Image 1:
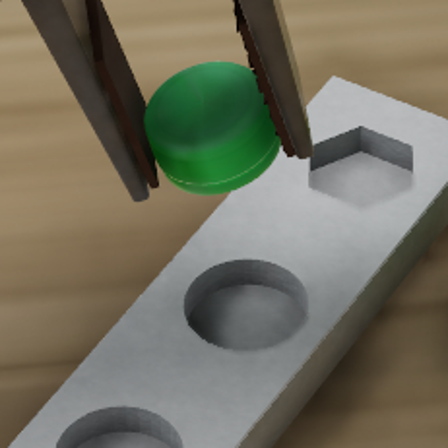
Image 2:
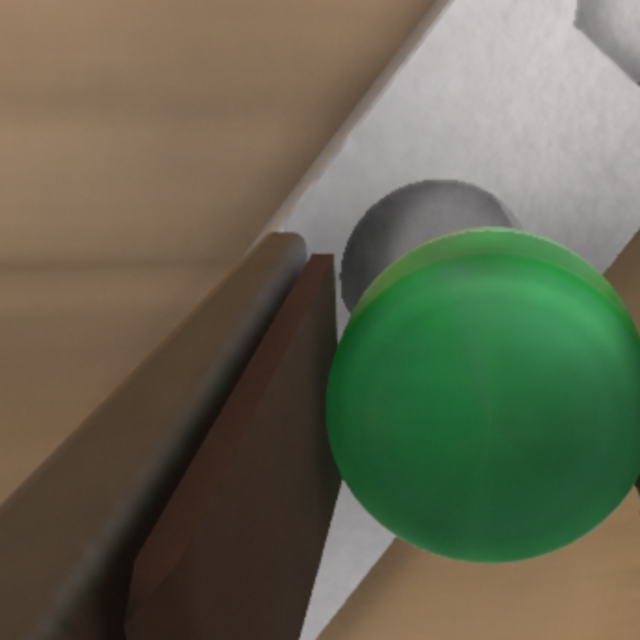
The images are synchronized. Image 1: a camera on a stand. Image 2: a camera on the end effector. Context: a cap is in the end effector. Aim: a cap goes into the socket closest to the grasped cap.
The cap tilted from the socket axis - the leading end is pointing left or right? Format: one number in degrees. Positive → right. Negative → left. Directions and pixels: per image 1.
+14
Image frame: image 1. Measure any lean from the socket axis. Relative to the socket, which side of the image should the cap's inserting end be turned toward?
Left
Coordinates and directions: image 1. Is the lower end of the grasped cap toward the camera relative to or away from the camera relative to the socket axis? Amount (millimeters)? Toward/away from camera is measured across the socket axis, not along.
Away, 2.2 mm
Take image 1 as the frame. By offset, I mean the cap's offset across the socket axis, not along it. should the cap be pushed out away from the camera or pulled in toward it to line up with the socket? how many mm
pulled in toward the camera, 2.2 mm
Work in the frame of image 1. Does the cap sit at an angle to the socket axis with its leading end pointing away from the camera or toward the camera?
Away
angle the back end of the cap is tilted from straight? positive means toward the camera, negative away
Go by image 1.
+2°
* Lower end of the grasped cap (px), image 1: (221, 148)
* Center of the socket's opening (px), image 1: (246, 304)
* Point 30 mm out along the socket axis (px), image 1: (242, 217)
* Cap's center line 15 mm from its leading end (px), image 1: (203, 104)
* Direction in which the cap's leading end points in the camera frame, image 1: [0.31, 0.69, 0.66]
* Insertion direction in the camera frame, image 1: [0.08, 0.74, 0.67]
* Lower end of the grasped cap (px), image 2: (490, 365)
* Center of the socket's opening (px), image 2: (439, 277)
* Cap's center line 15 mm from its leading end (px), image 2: (490, 422)
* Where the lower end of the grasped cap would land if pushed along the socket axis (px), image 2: (414, 262)
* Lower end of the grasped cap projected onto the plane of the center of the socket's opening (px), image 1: (228, 298)
